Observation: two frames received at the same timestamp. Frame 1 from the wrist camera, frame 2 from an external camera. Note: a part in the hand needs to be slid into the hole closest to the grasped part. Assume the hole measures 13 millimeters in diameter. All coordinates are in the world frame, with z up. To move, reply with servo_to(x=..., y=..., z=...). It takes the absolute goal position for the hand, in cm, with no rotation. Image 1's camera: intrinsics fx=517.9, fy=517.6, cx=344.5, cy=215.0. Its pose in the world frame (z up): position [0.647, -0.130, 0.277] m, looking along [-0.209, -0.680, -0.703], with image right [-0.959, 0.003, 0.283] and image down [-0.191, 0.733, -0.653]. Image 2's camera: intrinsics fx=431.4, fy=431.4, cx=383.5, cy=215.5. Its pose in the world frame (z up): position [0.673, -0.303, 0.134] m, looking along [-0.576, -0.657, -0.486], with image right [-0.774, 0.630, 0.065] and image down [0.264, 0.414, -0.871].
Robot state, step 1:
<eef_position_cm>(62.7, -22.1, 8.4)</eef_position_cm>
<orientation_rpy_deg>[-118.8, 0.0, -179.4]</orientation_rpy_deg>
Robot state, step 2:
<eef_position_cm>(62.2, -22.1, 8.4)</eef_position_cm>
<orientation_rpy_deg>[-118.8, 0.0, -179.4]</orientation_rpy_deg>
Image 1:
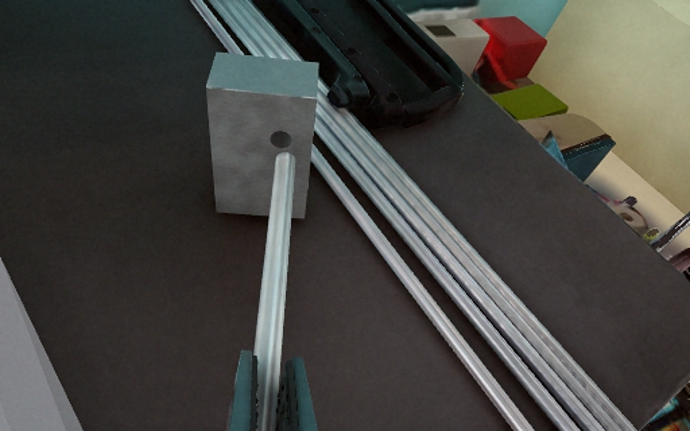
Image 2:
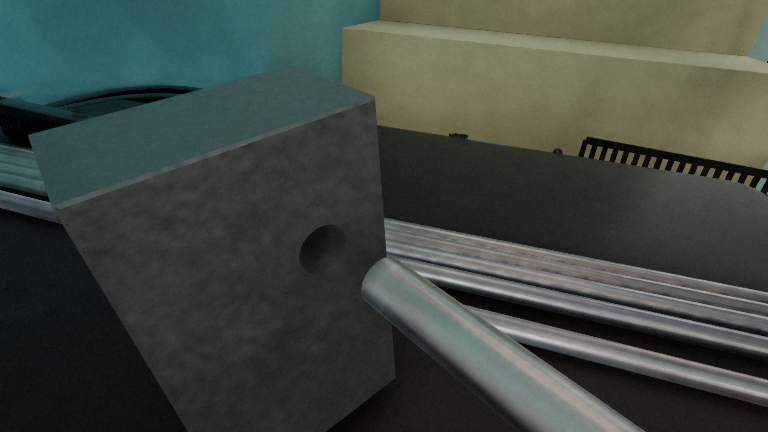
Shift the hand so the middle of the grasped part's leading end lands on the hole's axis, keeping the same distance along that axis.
servo_to(x=62.6, y=-22.1, z=8.4)
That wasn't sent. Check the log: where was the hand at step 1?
(62.7, -22.1, 8.4)
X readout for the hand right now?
62.2
